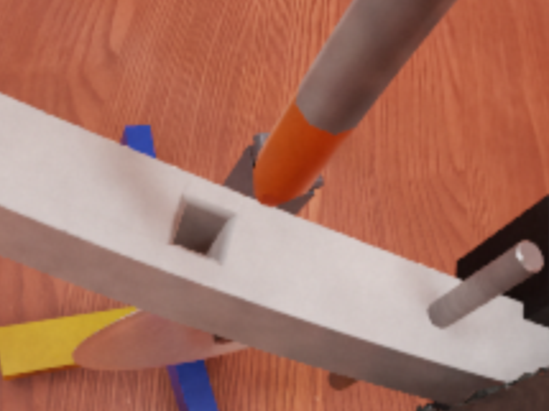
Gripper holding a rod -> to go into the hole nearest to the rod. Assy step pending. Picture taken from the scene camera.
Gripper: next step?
Shift the rod 2.1 mm left and 6.7 mm up in the image. Then slide it straight in.
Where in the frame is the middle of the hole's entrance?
(202, 228)
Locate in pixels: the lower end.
(267, 195)
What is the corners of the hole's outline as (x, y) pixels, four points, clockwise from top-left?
(185, 197), (232, 215), (220, 260), (171, 242)
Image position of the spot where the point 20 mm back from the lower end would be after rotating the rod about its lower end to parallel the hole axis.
(367, 61)
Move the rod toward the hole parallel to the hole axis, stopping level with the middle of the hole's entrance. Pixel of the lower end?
(207, 283)
